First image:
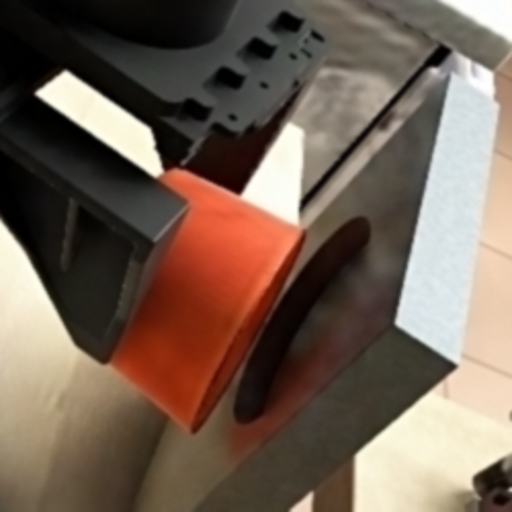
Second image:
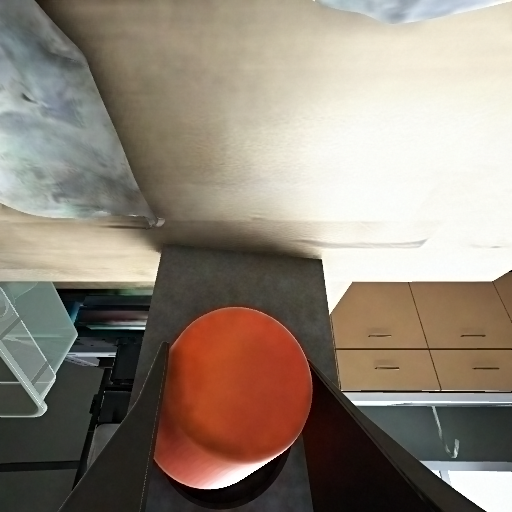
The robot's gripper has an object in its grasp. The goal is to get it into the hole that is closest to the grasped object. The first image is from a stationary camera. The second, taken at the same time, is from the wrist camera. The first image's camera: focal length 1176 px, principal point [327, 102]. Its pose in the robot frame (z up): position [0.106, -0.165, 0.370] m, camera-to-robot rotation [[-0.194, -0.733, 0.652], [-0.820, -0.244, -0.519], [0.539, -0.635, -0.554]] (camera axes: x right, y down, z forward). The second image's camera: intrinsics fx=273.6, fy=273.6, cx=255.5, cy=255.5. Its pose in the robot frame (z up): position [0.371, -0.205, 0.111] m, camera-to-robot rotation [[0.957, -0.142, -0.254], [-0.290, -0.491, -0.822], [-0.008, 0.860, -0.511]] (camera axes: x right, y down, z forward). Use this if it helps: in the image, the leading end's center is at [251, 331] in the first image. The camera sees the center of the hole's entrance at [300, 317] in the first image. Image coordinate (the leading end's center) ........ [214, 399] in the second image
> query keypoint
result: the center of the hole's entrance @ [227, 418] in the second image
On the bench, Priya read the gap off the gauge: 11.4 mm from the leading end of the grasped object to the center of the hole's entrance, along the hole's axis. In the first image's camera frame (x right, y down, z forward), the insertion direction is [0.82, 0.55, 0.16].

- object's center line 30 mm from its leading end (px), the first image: [170, 285]
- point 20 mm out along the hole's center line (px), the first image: [249, 284]
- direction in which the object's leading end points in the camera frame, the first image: [0.88, 0.47, -0.10]
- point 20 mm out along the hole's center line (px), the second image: [231, 418]
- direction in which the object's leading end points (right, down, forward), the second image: [-0.33, 0.66, 0.67]
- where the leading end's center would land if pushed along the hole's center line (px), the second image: [213, 401]
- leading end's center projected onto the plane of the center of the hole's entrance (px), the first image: [281, 349]

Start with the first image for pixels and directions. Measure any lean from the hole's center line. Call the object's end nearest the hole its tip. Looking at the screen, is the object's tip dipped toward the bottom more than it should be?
No

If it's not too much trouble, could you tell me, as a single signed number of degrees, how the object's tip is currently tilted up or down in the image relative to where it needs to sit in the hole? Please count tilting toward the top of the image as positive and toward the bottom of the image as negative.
+3°

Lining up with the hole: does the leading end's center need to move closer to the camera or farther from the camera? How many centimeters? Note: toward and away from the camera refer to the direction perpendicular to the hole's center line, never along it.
farther, 0.03 cm

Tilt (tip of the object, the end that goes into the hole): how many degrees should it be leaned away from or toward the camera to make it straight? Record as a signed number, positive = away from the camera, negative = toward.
16°

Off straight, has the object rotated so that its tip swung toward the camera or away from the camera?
Toward the camera
